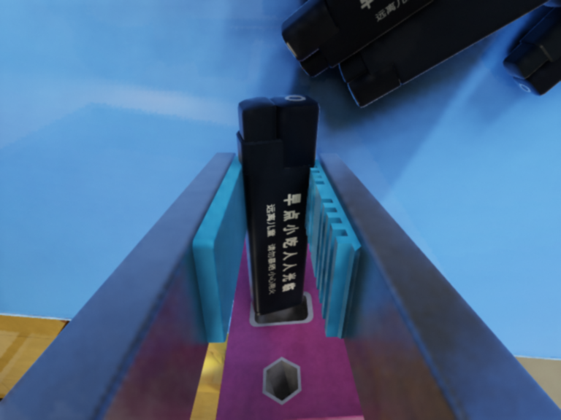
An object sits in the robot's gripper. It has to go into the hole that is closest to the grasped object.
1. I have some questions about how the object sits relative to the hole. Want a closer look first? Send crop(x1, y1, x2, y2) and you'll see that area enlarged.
crop(120, 120, 390, 390)
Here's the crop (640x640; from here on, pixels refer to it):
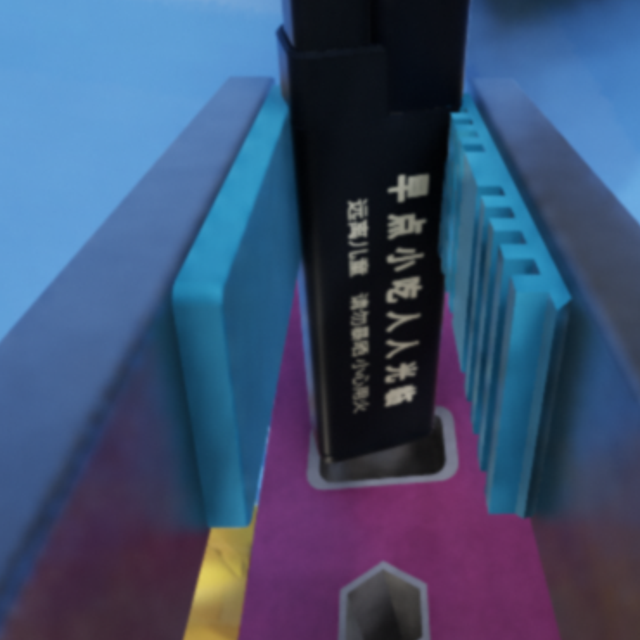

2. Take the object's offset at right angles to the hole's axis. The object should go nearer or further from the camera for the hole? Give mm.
Nearer, 3.0 mm.

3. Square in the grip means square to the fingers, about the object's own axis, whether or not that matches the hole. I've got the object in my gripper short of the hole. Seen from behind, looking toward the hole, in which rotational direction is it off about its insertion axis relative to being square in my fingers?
Counter-clockwise

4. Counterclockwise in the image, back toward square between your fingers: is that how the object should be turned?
No
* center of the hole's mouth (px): (381, 445)

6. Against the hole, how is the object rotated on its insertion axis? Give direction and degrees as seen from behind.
Anticlockwise 16°
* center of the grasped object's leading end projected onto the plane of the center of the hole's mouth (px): (372, 432)
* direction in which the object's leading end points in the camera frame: [-0.01, 0.81, 0.58]
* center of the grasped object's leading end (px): (371, 427)
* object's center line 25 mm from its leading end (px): (371, 324)

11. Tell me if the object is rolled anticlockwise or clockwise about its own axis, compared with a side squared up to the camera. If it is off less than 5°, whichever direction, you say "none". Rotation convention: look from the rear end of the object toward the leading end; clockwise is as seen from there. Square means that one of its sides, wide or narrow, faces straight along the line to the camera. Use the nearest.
anticlockwise
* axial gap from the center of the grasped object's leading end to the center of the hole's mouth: 1.5 mm

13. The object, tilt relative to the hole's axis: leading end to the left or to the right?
left

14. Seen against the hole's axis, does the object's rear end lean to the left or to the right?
right

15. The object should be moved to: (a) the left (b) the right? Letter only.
b

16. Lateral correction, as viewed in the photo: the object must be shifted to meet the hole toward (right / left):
Right
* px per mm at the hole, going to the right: 5.9
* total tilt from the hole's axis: 8°
